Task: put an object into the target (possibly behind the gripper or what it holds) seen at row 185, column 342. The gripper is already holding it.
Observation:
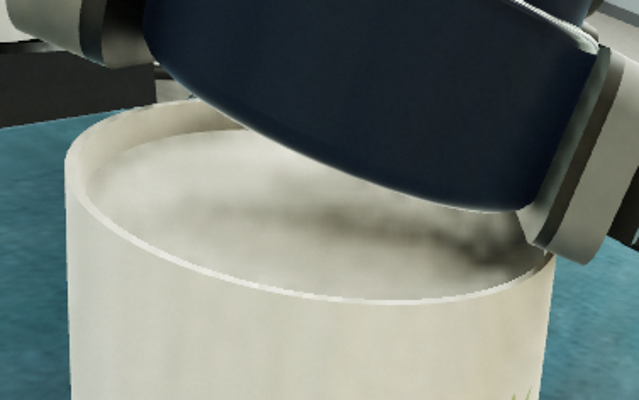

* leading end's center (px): [359, 129]
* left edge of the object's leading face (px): [145, 40]
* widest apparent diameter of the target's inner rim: 479 px
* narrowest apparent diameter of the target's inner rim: 184 px
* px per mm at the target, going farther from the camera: 3.4
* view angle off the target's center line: 66°
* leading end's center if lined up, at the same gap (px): [346, 118]
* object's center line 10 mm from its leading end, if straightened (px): [365, 36]
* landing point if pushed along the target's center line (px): [354, 197]

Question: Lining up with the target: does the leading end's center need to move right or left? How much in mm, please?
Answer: left, 1.3 mm

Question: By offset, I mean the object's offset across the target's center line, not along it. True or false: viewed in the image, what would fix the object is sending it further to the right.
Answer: False

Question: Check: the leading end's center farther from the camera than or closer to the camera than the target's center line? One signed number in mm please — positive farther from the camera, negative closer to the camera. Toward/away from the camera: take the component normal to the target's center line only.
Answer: -2.8

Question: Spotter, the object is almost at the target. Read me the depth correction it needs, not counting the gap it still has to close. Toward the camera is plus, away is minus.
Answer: -2.8 mm

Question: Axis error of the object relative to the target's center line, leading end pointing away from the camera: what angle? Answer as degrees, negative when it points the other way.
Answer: -6

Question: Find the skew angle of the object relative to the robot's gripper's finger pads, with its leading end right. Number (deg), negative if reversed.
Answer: 0
